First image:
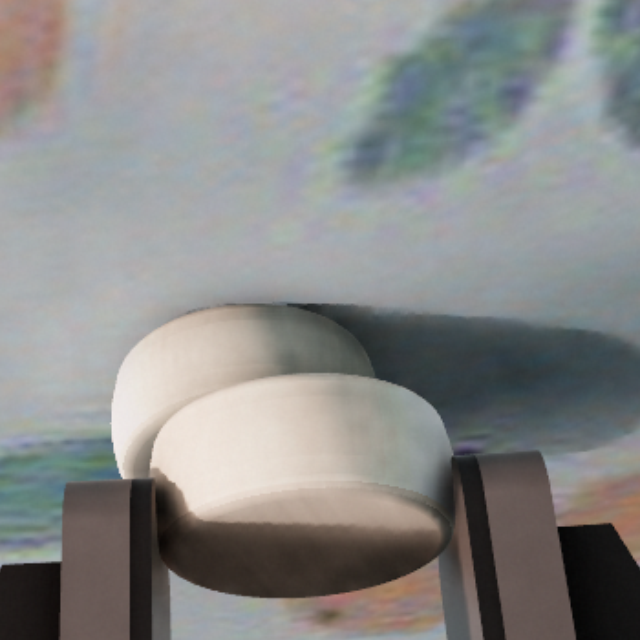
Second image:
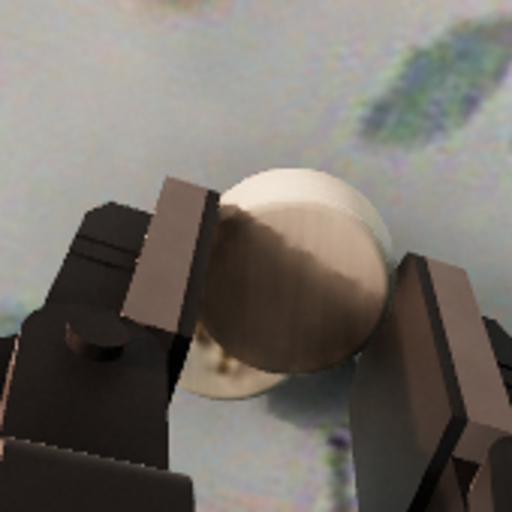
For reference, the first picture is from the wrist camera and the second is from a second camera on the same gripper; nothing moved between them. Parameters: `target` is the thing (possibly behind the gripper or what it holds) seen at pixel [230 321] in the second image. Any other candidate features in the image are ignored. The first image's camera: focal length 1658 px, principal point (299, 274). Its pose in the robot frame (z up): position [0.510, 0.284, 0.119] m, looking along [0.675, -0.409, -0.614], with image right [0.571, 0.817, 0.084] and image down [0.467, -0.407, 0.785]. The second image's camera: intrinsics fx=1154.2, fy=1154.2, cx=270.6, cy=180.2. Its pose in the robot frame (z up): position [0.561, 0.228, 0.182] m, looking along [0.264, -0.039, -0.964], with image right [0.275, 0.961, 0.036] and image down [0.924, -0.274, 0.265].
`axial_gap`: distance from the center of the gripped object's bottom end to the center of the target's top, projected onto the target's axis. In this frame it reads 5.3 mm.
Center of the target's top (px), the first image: (250, 466)
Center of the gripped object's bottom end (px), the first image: (298, 434)
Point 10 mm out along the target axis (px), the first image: (258, 565)
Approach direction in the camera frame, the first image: [-0.08, -0.78, 0.61]
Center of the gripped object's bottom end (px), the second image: (293, 254)
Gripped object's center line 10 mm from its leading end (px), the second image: (293, 291)
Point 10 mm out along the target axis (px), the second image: (230, 352)
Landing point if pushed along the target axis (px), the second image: (290, 240)
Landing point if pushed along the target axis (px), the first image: (293, 381)

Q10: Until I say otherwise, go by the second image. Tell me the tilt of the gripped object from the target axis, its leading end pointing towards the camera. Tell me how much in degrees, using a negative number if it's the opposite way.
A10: 6

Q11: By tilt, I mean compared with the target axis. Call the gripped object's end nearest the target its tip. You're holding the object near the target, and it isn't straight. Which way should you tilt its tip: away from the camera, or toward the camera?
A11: away

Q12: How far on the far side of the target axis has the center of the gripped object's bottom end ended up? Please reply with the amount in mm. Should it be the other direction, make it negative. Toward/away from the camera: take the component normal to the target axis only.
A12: -10.5

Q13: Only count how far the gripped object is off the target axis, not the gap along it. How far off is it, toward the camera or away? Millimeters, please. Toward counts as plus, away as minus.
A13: +10.5 mm

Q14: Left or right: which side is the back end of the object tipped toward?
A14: Left

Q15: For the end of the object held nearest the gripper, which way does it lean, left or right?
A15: left

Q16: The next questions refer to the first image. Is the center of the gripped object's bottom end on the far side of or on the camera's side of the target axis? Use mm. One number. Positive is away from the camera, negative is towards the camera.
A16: -13.0

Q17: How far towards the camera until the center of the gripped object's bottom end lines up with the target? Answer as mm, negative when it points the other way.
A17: -13.0
